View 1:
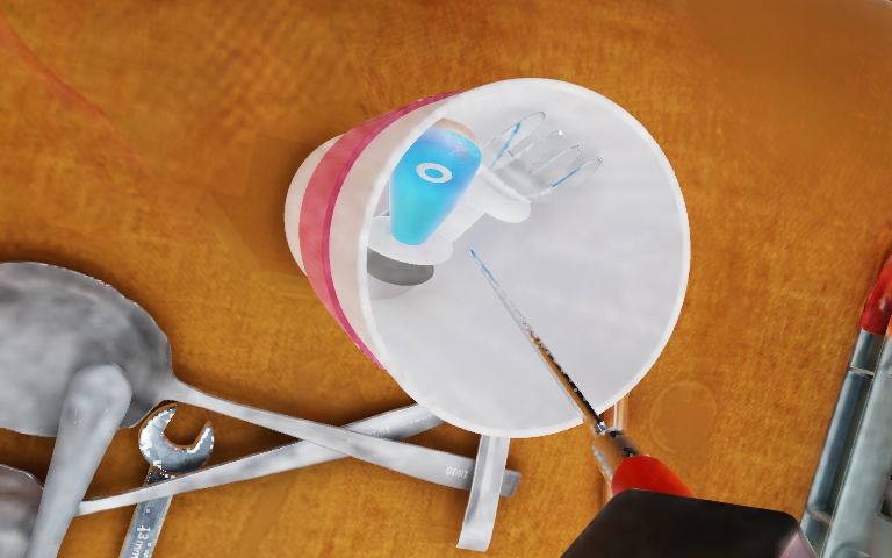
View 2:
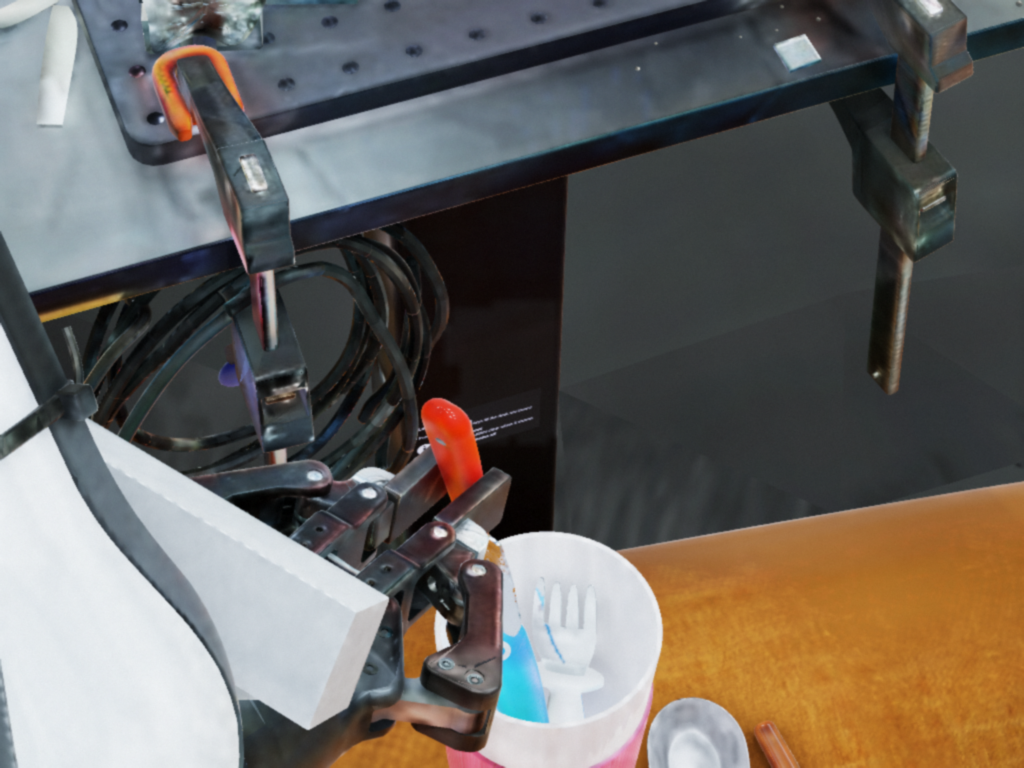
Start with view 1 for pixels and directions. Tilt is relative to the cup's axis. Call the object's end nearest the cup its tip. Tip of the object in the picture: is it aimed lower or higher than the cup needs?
higher
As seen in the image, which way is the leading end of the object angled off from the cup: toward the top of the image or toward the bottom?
top
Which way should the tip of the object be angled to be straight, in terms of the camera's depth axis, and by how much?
Toward the camera, 8°
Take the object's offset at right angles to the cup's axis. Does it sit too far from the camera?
No.
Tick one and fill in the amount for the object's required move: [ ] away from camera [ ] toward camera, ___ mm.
Away from camera, 16.2 mm
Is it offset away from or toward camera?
Toward
